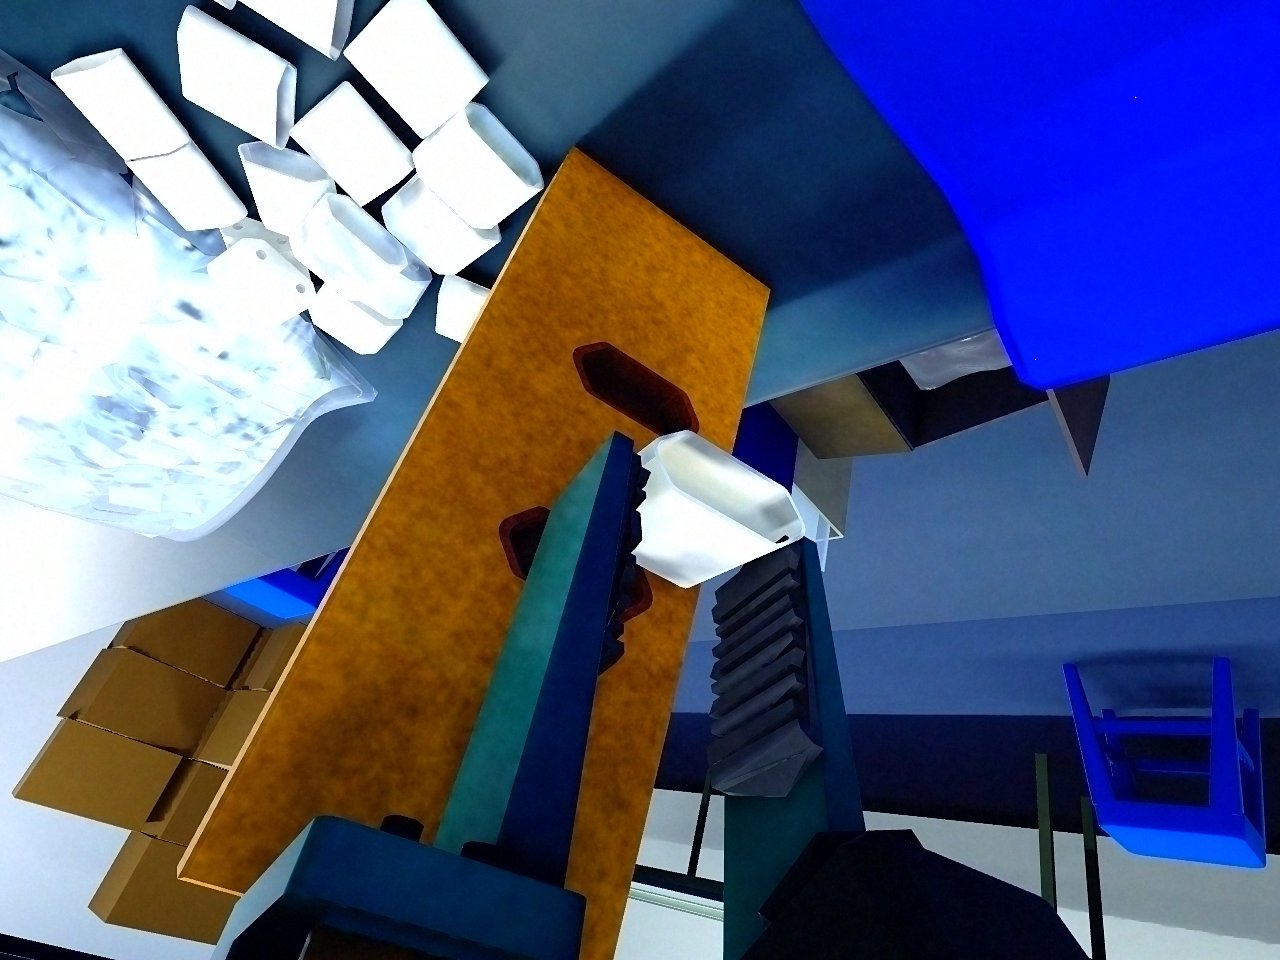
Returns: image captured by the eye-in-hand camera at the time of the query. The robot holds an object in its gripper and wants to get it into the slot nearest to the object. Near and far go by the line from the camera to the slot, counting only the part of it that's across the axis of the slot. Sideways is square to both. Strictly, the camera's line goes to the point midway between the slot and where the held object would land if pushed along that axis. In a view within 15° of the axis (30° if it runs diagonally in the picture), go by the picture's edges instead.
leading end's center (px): (646, 539)
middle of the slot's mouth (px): (579, 565)
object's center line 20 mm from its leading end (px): (698, 509)
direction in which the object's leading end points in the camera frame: [-0.50, 0.36, 0.78]
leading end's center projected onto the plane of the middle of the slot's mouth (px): (585, 573)
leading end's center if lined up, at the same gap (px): (639, 530)
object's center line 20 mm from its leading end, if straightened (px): (698, 510)

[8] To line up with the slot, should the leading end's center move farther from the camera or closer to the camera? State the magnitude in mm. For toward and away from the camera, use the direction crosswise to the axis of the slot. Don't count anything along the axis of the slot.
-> 0.4 mm closer

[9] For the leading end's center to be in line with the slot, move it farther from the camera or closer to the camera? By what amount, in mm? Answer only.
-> 0.4 mm closer

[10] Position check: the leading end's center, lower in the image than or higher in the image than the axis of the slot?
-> lower

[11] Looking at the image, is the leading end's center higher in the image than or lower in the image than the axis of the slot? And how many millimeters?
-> 2.5 mm lower

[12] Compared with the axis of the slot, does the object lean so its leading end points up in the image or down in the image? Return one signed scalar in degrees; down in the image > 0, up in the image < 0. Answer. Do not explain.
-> 1

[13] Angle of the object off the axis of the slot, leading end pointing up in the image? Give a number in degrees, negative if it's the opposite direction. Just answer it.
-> -1
